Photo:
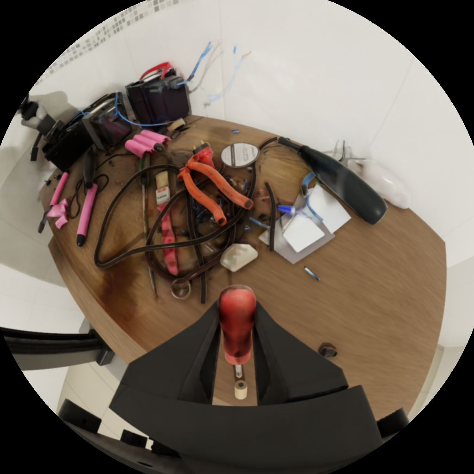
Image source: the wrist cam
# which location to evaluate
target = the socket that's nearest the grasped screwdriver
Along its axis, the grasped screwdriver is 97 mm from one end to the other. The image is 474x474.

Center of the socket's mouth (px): (240, 384)
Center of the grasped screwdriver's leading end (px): (239, 377)
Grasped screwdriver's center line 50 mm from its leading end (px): (238, 343)
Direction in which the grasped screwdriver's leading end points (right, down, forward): [0.02, 0.97, 0.26]
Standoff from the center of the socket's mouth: 23.9 mm
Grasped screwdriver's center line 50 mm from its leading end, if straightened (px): (239, 340)
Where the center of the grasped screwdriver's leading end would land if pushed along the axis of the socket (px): (239, 389)

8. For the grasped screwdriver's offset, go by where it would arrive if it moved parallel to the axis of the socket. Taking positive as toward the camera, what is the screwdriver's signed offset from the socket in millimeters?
+5.5 mm

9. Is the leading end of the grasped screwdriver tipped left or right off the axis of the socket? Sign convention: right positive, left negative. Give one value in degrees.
1

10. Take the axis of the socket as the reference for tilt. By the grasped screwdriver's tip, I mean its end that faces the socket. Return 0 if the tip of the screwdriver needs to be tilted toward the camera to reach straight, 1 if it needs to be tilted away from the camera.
0

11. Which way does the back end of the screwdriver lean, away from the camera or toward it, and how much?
Toward the camera, 4 degrees.
